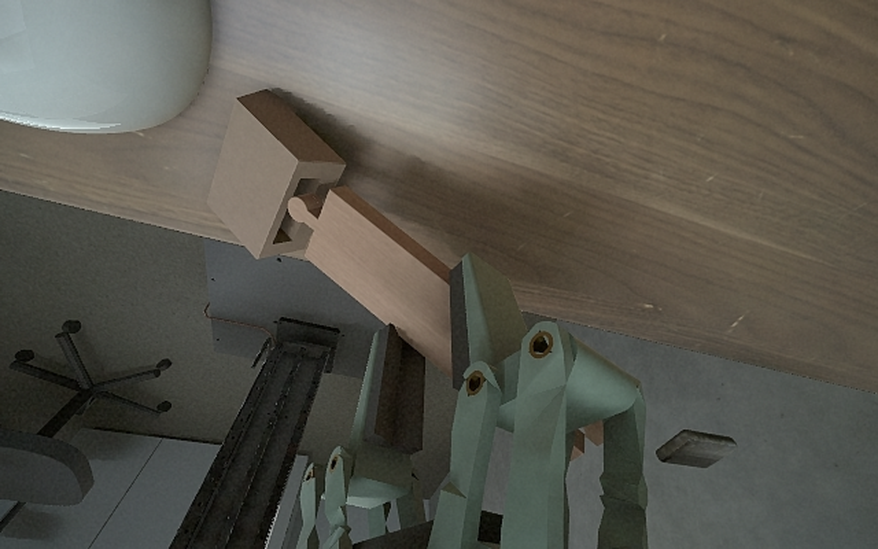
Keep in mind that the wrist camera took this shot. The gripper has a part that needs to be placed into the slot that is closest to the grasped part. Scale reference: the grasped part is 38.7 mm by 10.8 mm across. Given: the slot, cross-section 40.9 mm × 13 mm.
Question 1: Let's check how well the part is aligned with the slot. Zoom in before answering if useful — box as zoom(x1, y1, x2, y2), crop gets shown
zoom(160, 60, 490, 390)
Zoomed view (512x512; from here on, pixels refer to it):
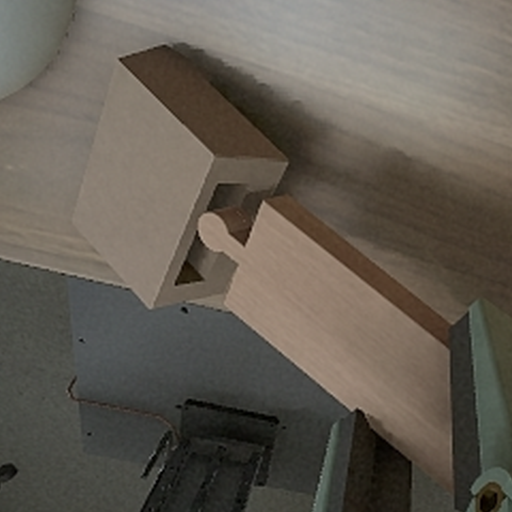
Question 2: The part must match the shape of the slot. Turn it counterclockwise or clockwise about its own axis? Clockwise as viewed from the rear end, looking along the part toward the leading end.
clockwise
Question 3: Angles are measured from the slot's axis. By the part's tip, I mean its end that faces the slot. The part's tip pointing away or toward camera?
toward
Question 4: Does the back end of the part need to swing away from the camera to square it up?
No
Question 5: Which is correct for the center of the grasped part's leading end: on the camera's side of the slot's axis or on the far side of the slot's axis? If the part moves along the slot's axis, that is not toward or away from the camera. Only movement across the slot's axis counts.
camera's side
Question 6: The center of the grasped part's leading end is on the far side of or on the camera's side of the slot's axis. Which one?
camera's side
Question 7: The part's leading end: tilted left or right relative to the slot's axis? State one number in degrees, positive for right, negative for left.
-6
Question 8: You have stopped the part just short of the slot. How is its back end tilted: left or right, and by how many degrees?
Right, 6°
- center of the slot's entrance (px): (211, 236)
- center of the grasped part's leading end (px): (212, 217)
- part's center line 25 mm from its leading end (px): (274, 268)
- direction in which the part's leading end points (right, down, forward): [-0.78, -0.62, 0.10]
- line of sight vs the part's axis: 59°
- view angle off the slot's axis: 57°
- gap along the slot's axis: 2.7 mm
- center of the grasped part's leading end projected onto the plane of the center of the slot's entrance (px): (206, 211)
